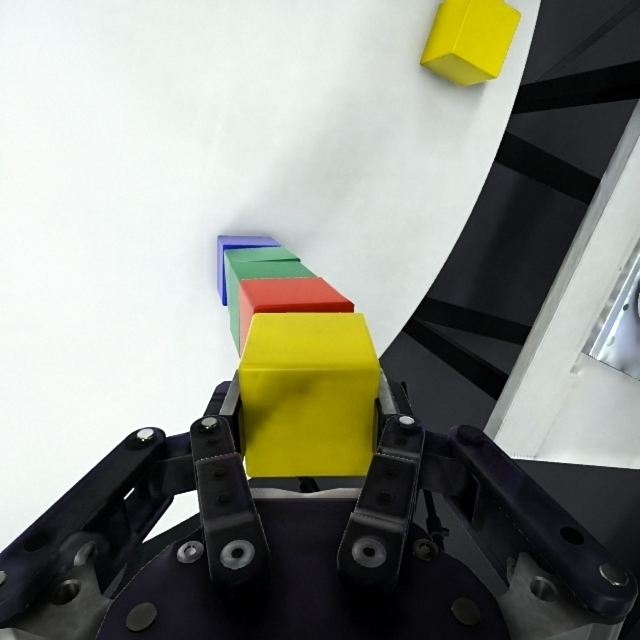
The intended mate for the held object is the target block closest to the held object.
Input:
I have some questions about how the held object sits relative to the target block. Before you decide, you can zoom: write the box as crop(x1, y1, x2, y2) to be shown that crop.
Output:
crop(210, 230, 420, 440)
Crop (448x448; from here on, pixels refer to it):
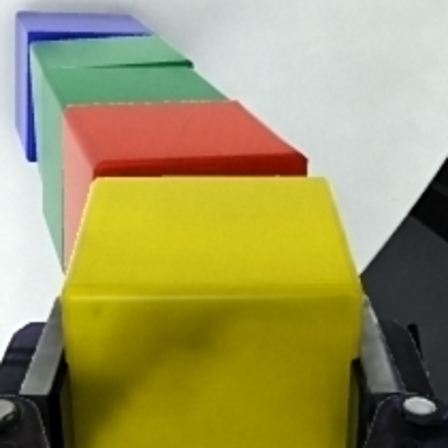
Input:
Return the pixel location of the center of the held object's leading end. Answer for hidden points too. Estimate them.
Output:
(211, 280)
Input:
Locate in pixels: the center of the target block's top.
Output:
(203, 262)
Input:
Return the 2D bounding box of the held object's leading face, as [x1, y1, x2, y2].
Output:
[91, 174, 330, 377]
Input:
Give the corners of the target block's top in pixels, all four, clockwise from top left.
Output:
(94, 166), (312, 155), (296, 345), (94, 368)
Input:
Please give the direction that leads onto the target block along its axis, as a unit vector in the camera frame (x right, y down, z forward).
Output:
[-0.31, -0.33, 0.89]
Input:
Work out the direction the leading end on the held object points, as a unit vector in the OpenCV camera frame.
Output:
[-0.01, -0.37, 0.93]
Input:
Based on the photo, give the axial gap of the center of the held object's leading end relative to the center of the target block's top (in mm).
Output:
9.1 mm
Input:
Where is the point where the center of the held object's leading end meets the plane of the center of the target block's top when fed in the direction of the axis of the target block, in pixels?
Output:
(200, 263)
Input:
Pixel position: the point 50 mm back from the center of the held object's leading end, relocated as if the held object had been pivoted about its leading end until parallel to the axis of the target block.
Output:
(295, 402)
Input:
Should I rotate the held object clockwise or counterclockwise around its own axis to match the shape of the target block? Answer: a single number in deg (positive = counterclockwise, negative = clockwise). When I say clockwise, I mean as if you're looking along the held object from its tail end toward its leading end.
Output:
-3
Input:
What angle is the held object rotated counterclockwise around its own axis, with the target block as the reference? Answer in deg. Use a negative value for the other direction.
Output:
+3
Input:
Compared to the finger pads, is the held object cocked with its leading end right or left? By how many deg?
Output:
0 degrees
